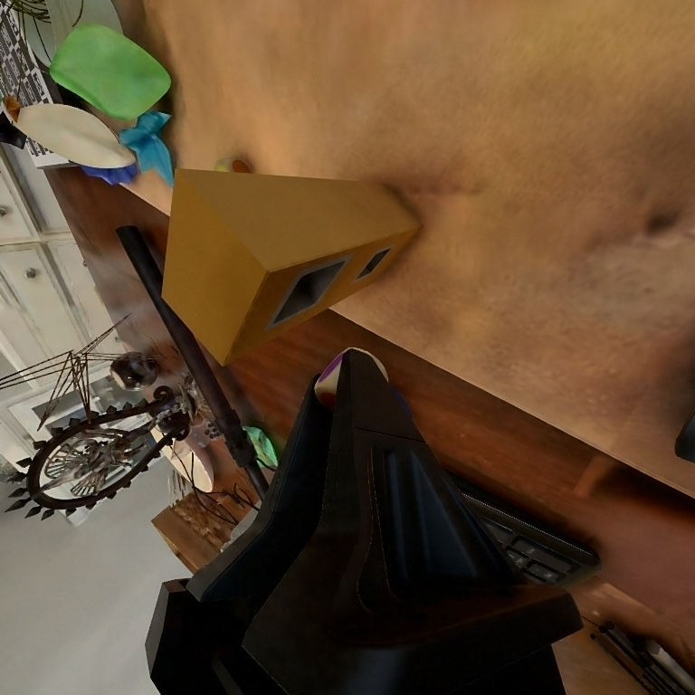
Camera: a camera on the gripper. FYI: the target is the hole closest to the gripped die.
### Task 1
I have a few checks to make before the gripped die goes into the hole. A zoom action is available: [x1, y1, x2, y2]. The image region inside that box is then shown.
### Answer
[210, 210, 430, 430]
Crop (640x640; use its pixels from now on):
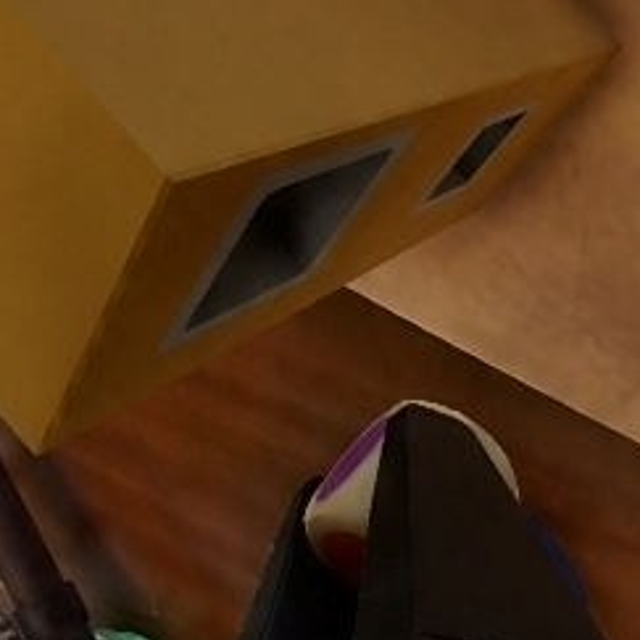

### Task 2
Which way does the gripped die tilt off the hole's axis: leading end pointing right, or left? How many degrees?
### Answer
Left, 6°

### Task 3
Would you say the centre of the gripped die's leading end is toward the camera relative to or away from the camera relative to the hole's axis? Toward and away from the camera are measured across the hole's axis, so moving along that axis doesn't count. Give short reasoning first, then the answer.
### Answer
Leading end at [353, 457], hole at [289, 239]
Gap along the axis ≈ 26.5 mm
Pushed straight in, it lands at [222, 310]
Its miss has a component of 8.9 px away from the camera
Scale that way ≈ 2.11 px/mm
Offset = 8.9 / 2.11 = 4.2 mm
Final answer: Away

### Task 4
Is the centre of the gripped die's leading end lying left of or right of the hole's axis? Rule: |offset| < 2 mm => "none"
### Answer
Left

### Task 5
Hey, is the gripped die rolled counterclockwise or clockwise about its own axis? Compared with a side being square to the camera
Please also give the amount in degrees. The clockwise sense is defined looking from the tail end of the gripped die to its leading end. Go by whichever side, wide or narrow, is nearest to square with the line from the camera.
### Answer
Clockwise, 28°

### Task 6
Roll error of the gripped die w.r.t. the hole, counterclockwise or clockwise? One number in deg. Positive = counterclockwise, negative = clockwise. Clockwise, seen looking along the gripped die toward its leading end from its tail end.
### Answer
14

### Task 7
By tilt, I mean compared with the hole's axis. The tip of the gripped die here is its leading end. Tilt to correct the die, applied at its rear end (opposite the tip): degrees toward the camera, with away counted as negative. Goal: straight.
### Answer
10°

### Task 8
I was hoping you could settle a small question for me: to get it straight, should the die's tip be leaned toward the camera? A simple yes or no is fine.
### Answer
No

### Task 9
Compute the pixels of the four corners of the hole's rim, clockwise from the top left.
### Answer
[266, 192], [397, 145], [305, 271], [179, 335]

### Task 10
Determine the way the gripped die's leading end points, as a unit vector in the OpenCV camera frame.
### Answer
[-0.74, -0.66, -0.14]

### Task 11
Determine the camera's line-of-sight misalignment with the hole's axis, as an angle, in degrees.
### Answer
74°
